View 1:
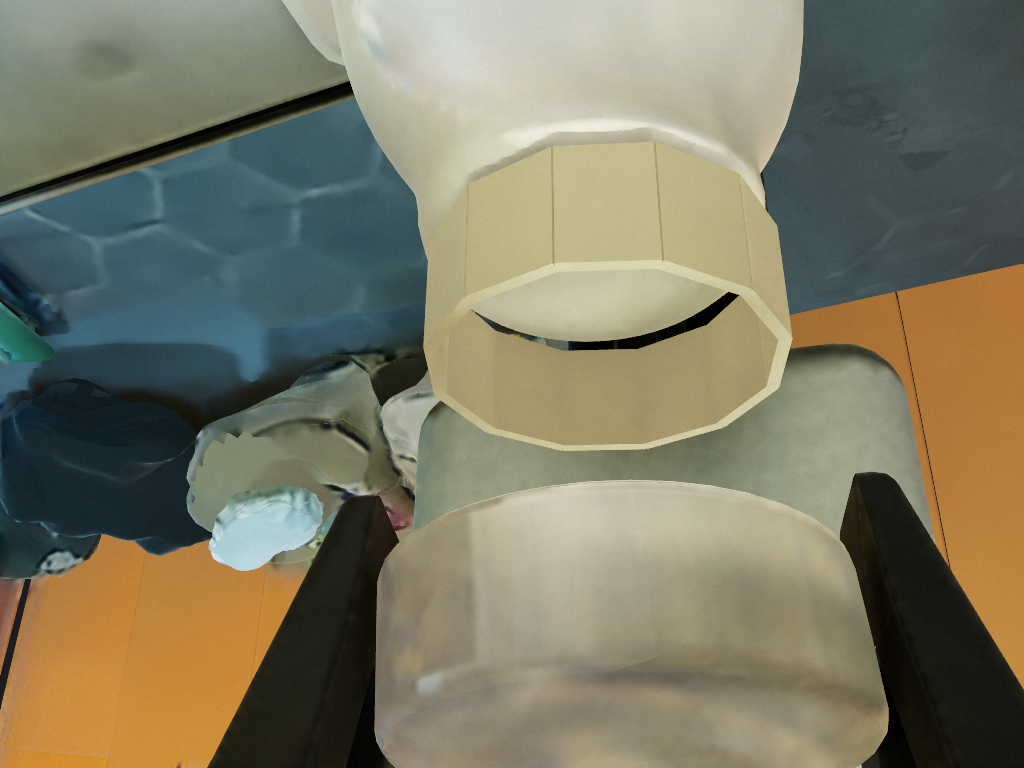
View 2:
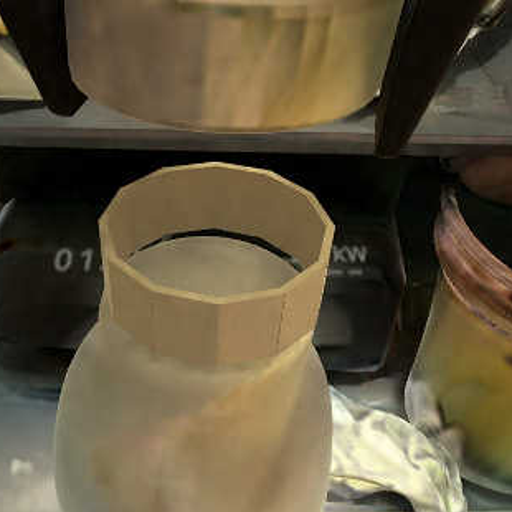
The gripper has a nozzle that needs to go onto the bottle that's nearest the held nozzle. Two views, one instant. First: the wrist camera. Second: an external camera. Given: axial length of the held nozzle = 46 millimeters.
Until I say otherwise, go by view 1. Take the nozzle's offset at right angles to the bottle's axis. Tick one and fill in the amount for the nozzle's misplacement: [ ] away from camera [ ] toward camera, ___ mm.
Toward camera, 2.7 mm

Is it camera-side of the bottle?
Yes.

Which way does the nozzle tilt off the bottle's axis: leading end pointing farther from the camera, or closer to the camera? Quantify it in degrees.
farther, 1°

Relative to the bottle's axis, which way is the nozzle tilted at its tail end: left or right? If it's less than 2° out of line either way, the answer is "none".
none
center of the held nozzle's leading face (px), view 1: (612, 577)
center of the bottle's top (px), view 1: (606, 367)
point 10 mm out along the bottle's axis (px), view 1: (609, 451)
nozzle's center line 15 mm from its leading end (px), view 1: (615, 737)
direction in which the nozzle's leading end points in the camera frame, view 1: [0.02, -0.85, 0.53]
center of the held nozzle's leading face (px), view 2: (226, 74)
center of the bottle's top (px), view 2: (217, 223)
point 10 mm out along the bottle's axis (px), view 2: (219, 171)
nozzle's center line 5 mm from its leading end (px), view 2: (227, 39)
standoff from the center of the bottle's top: 2.47 cm
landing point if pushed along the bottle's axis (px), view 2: (219, 214)
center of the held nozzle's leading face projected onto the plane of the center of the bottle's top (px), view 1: (603, 354)

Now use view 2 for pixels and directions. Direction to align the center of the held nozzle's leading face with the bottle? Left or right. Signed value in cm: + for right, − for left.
-0.03

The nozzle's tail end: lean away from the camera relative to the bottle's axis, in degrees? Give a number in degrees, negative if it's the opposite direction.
1
